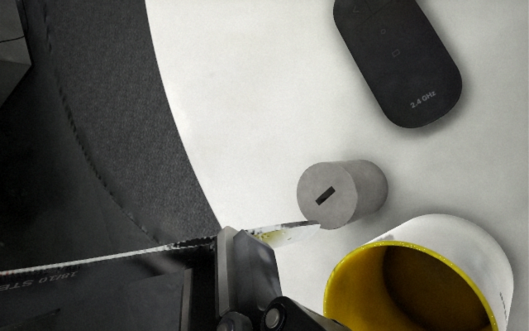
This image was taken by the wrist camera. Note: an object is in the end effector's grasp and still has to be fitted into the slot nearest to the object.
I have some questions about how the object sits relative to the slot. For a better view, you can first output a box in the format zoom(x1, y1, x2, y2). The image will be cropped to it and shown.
zoom(230, 140, 350, 260)
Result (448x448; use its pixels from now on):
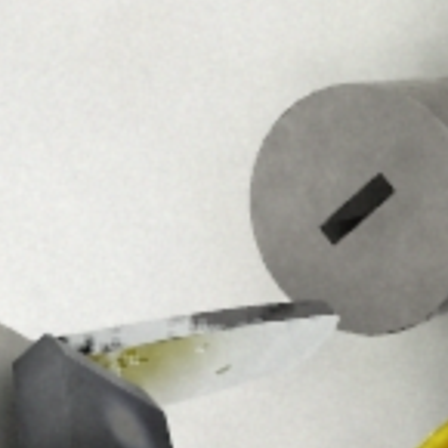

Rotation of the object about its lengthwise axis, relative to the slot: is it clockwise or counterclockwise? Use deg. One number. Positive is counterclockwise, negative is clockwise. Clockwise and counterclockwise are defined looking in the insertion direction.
+11

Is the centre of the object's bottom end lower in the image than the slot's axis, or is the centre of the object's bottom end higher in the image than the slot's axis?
lower

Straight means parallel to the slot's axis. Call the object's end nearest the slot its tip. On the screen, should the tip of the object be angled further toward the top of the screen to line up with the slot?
Yes

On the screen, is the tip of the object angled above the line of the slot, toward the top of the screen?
No

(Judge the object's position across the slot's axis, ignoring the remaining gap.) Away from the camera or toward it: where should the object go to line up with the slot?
Toward it

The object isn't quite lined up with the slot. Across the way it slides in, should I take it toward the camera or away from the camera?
toward

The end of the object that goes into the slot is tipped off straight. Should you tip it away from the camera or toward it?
toward

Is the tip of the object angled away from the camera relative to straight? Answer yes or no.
yes

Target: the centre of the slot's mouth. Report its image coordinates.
(356, 209)

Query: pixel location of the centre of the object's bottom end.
(318, 331)

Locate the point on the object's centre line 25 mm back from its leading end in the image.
(250, 346)

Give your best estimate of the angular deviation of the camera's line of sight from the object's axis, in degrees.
24 degrees

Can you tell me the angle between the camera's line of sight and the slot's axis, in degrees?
28 degrees

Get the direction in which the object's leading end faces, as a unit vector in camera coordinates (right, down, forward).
[0.52, 0.06, 0.85]

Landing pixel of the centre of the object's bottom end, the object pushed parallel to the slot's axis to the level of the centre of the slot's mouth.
(358, 317)

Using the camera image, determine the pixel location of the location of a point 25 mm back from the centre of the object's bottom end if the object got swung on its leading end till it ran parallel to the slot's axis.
(238, 361)
